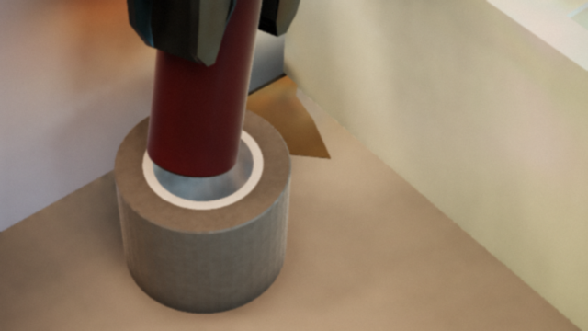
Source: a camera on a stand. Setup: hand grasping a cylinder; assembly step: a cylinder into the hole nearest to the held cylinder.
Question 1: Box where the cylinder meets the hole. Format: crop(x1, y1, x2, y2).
crop(120, 70, 350, 300)
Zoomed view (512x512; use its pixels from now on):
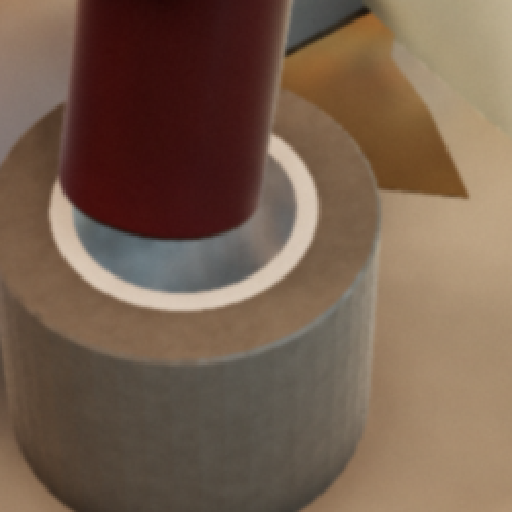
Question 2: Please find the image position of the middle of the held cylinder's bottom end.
x=160, y=188
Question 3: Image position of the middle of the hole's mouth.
x=184, y=206
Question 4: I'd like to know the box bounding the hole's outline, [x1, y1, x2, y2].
[72, 125, 296, 292]
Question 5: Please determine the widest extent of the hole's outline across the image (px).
225 px
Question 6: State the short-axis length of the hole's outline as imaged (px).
167 px
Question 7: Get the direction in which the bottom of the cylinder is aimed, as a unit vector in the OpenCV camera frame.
[-0.16, 0.85, 0.50]
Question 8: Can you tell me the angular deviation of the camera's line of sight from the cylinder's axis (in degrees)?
59 degrees
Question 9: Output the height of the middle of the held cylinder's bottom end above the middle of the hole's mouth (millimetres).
7.9 mm
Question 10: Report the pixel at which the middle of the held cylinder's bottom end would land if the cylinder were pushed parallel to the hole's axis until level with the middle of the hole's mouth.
x=161, y=227
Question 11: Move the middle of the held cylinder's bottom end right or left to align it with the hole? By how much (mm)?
Right, 3.2 mm
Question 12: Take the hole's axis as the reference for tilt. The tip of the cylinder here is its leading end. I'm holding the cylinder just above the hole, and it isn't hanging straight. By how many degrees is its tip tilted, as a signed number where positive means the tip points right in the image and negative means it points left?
-8°
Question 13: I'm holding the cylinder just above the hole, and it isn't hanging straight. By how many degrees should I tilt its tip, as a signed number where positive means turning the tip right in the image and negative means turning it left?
8°
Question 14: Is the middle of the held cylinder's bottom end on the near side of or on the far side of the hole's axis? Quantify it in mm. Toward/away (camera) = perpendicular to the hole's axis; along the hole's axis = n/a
Near side, 3.6 mm
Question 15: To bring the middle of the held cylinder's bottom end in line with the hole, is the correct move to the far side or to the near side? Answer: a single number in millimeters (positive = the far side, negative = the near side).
+3.6
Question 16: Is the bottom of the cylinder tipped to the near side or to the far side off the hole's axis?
Near side
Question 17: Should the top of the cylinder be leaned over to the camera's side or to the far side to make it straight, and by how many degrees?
To the camera's side, 17 degrees.
